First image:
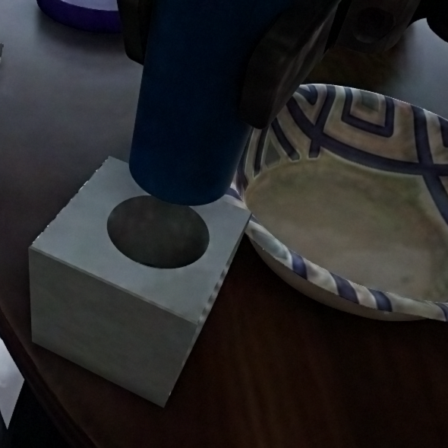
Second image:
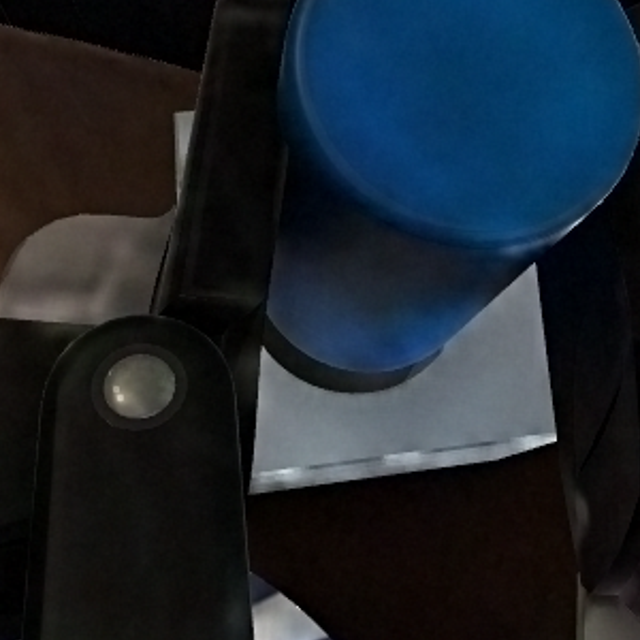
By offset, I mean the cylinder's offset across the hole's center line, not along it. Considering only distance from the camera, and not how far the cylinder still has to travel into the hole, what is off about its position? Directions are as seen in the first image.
It is too far from the camera
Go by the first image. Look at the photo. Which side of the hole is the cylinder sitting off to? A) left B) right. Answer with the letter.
B
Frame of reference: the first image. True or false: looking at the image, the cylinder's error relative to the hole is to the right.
True
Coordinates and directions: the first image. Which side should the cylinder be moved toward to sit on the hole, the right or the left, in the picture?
left
